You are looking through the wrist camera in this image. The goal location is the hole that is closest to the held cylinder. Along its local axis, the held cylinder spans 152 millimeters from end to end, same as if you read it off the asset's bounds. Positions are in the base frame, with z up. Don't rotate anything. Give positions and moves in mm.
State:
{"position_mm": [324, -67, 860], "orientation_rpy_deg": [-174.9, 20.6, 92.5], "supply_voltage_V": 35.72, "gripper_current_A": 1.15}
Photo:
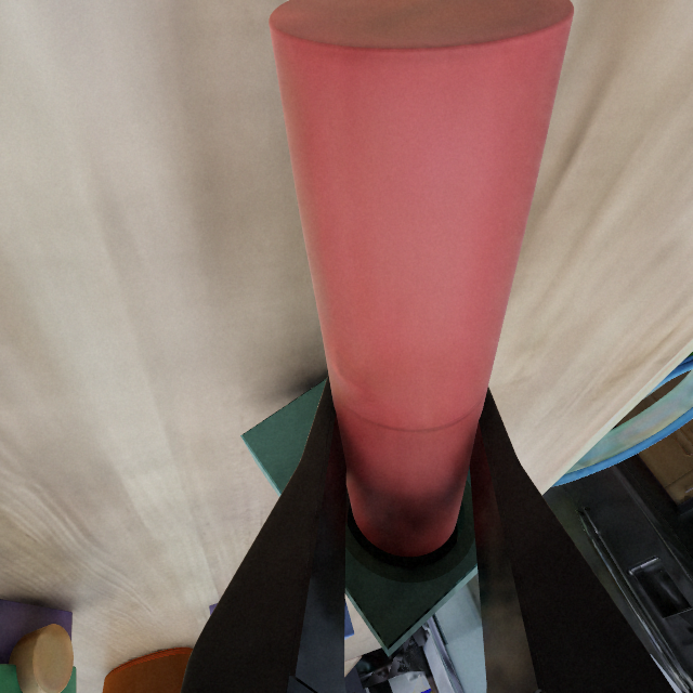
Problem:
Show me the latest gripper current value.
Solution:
1.15 A
